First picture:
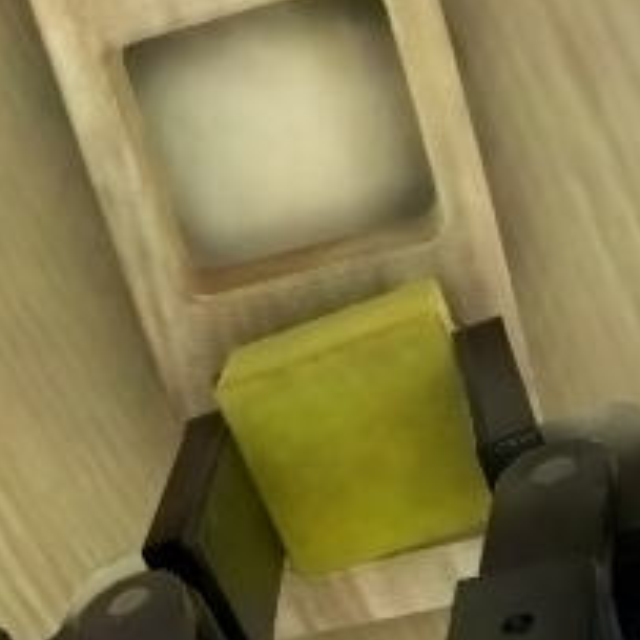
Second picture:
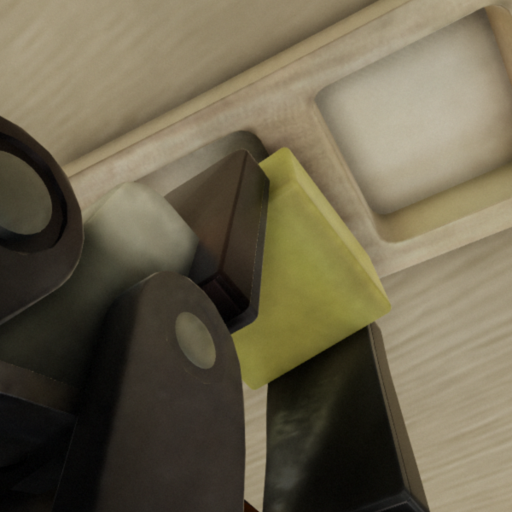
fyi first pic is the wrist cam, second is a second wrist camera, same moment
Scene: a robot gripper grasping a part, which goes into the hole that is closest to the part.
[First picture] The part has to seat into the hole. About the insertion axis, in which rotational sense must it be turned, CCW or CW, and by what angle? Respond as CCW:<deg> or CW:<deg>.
CW:7

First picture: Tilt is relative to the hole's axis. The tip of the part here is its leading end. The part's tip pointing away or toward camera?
away

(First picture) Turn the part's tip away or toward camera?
toward

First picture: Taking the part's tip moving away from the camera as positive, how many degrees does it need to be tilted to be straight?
-5°

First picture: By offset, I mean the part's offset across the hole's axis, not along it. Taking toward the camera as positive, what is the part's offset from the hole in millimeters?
11 mm

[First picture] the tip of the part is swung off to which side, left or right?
right

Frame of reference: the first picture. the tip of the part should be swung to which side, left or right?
left
